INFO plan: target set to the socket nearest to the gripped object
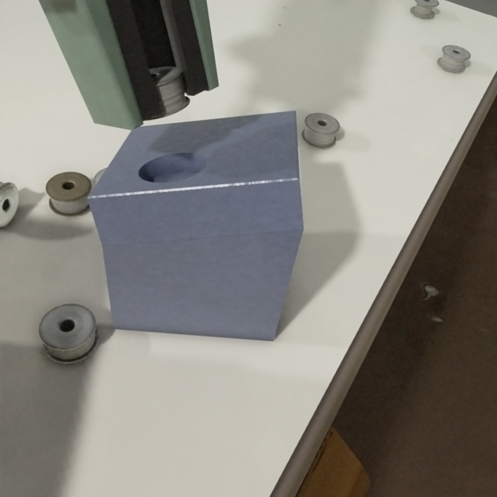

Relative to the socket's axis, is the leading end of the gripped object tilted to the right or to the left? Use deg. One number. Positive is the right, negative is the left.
4
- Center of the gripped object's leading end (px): [159, 110]
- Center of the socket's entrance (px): [172, 166]
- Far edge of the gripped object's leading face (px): [157, 101]
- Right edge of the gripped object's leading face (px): [190, 102]
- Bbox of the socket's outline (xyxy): [138, 152, 207, 182]
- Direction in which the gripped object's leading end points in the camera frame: [0.19, 0.82, 0.54]
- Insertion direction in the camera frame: [0.12, 0.84, 0.54]
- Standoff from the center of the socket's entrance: 20.4 mm
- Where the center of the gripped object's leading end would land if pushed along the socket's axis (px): [171, 165]
